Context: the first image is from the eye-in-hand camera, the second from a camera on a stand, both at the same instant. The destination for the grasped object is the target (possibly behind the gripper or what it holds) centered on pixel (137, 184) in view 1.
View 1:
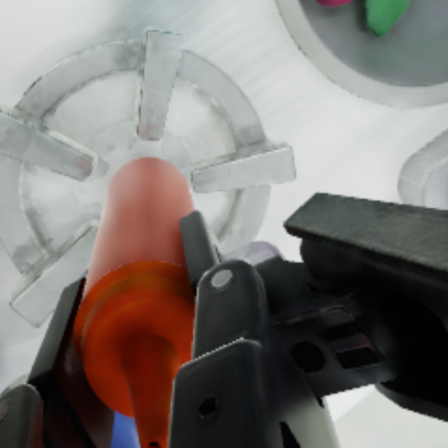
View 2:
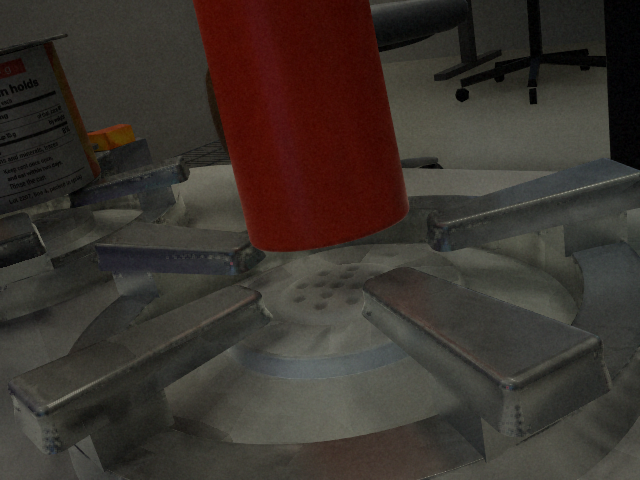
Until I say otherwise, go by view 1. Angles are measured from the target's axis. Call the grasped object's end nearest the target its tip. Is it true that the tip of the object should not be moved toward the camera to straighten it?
No
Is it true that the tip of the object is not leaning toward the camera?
Yes
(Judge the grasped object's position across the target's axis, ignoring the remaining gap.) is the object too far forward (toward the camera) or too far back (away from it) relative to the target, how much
too far back, 1.1 mm
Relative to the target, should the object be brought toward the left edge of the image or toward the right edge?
It should be brought toward the left edge.
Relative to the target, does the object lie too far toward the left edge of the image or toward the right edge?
It lies too far toward the right edge.
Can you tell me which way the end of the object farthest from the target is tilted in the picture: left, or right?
Left
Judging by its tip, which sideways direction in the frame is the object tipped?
Right
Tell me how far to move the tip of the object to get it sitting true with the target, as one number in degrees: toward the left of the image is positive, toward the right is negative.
6.5°
